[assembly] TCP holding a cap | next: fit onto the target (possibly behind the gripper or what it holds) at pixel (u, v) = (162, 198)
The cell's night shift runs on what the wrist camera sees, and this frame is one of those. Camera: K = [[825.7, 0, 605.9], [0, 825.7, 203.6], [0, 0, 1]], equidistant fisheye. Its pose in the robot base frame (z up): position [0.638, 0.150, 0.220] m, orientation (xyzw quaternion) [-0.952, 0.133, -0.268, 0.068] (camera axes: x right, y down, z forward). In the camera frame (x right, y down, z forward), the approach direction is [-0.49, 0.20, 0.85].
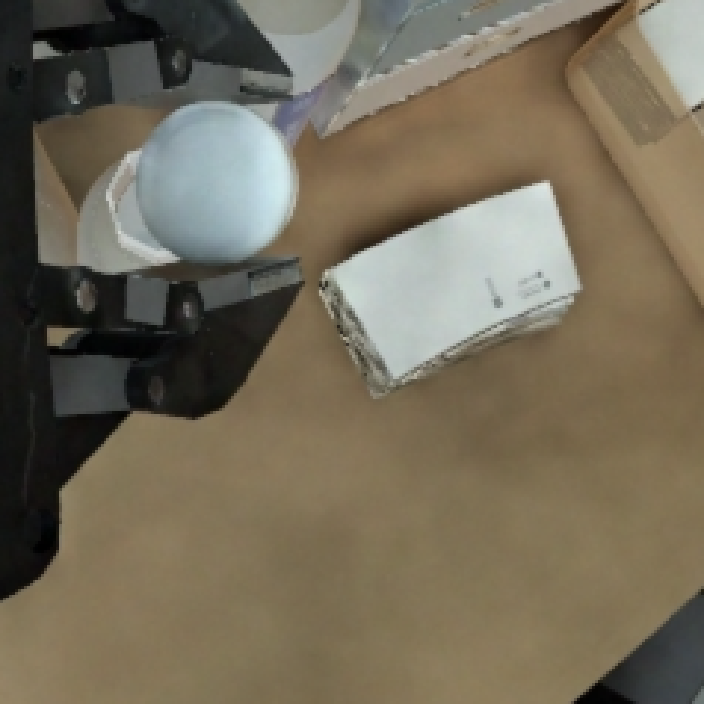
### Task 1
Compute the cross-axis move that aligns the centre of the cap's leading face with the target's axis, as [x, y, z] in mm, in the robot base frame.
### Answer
[-12.8, 3.3, 0.0]
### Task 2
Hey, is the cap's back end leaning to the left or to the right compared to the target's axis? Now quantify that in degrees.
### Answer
Left, 9°
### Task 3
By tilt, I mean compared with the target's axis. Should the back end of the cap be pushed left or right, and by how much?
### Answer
Right, 9°
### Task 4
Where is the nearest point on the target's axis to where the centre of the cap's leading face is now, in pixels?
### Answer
[161, 181]
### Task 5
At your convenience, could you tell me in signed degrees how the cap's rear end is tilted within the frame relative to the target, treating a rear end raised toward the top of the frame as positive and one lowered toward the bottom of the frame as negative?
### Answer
-14°
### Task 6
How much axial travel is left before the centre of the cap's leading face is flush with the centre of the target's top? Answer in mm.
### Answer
Can't tell exactly when looking along the axis: probably 9 to 30 mm. A side view would settle it.
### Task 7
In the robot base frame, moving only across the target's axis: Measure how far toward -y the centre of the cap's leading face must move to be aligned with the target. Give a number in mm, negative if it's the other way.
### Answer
-3
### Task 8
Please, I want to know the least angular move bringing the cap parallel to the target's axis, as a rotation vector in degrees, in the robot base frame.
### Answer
[-10, 14, 0]
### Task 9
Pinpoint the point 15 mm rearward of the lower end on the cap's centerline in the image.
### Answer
[213, 183]
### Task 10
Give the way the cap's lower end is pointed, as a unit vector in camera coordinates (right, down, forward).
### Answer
[-0.33, -0.03, 0.94]
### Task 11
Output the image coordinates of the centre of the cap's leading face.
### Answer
[223, 183]
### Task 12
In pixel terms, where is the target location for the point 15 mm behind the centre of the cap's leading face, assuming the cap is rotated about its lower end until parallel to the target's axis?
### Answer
[227, 165]
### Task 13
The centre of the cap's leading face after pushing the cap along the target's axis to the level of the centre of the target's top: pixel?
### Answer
[218, 200]
